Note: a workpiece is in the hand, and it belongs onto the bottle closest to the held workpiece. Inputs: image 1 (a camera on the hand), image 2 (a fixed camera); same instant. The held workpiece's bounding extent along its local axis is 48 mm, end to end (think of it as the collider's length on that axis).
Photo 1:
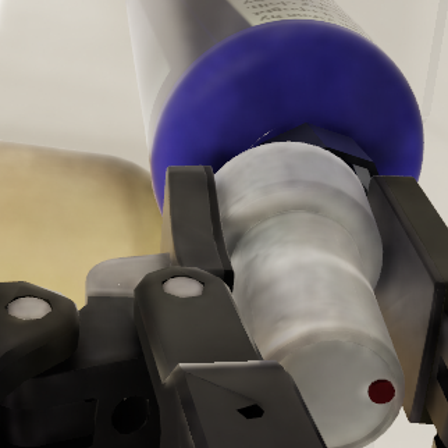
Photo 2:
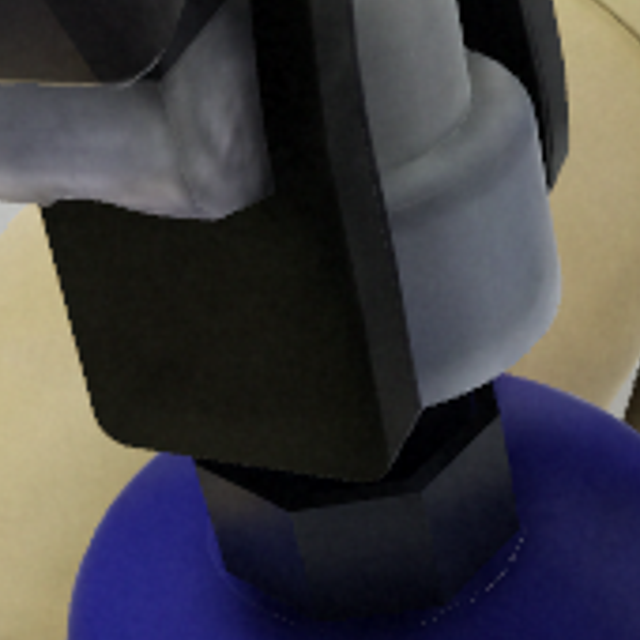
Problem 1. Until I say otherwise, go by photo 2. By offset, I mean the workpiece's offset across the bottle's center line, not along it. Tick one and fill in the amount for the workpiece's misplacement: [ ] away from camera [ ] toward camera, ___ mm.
Away from camera, 7.1 mm
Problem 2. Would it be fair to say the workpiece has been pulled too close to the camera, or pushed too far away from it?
pushed
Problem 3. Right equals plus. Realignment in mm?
-3.2 mm
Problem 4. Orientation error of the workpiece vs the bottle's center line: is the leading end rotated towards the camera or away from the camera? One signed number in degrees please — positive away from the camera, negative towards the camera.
-6
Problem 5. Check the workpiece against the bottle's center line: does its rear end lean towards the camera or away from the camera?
away
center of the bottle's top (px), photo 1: (323, 211)
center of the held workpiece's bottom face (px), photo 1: (281, 220)
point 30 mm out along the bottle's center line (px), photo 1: (389, 300)
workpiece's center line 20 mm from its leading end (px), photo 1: (302, 281)
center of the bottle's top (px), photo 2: (335, 397)
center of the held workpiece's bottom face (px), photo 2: (360, 305)
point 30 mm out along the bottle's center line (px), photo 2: (256, 63)
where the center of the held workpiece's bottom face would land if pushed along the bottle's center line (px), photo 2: (365, 325)
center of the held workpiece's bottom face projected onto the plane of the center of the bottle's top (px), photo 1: (278, 214)
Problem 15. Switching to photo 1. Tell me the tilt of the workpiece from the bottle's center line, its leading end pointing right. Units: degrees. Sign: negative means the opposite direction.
6
